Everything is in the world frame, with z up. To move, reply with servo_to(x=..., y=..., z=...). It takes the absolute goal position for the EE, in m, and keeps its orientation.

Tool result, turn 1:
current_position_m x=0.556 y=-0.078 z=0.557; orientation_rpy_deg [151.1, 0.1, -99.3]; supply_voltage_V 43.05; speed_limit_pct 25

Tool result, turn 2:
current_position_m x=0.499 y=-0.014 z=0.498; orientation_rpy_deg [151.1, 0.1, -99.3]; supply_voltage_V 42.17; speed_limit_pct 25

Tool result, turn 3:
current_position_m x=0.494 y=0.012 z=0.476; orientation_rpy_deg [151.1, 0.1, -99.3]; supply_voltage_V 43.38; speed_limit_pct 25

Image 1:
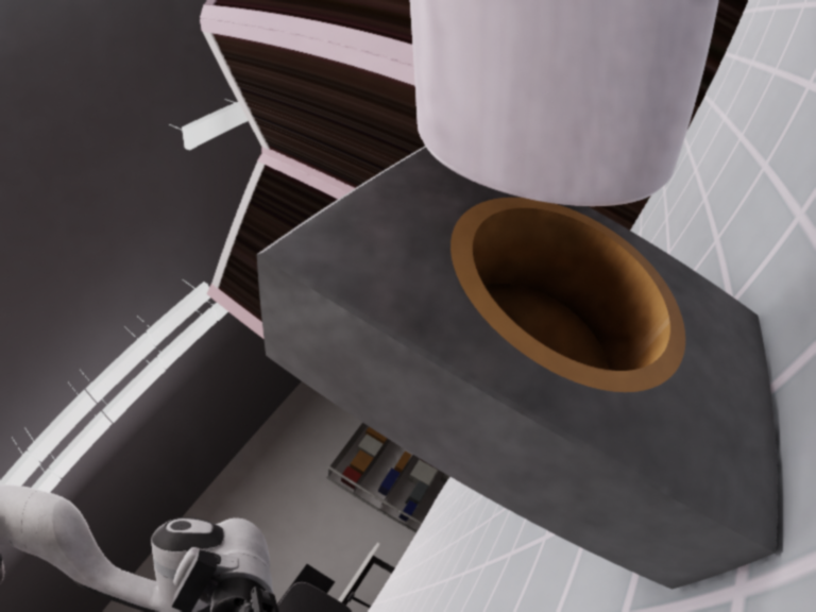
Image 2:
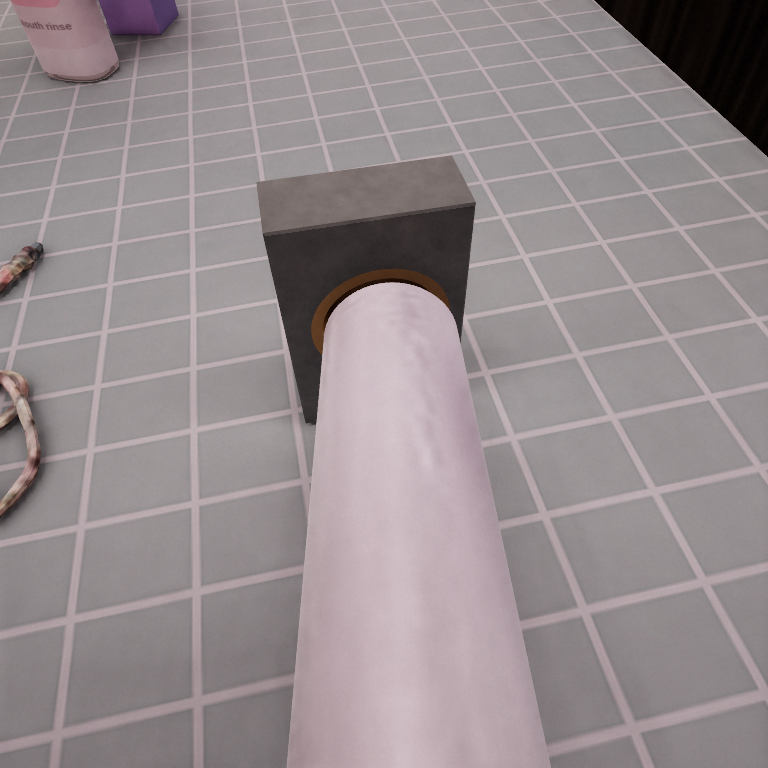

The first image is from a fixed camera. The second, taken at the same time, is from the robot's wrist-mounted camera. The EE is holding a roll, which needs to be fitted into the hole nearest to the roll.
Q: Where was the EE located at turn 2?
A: x=0.499 y=-0.014 z=0.498
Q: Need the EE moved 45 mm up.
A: servo_to(x=0.494, y=0.012, z=0.521)
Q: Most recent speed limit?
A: 25%
